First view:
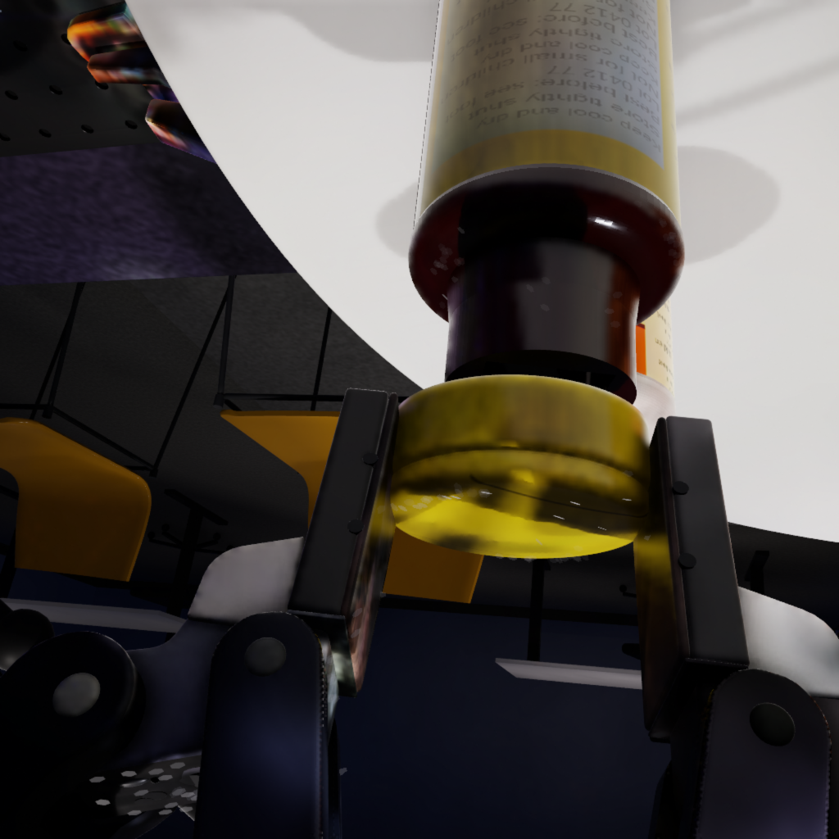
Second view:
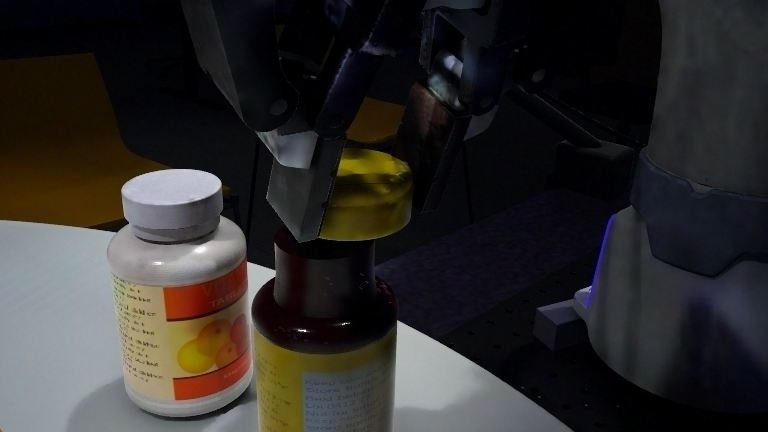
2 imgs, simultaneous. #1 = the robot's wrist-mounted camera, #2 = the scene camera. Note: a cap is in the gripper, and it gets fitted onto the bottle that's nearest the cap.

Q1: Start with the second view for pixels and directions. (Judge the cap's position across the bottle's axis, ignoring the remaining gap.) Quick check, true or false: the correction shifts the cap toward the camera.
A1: False
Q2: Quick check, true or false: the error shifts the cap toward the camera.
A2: True
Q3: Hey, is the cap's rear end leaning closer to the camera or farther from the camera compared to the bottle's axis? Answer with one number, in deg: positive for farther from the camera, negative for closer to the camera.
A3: -1
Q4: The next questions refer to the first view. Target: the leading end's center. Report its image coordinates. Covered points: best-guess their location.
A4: [517, 434]
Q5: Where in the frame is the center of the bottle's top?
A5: [538, 395]
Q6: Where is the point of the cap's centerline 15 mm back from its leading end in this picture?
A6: [514, 525]
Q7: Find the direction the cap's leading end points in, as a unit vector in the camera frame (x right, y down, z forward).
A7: [0.09, -0.91, 0.41]
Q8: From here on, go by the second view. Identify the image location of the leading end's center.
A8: [347, 212]
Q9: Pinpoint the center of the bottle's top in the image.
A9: [324, 237]
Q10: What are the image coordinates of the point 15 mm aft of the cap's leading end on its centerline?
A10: [348, 168]
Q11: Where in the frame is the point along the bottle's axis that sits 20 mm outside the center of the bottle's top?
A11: [324, 179]
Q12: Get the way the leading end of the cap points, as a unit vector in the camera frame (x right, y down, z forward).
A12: [-0.03, 0.91, 0.42]
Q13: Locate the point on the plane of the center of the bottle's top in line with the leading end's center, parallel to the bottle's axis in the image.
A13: [347, 243]
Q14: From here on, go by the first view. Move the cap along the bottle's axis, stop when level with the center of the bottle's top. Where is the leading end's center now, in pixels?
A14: [520, 372]
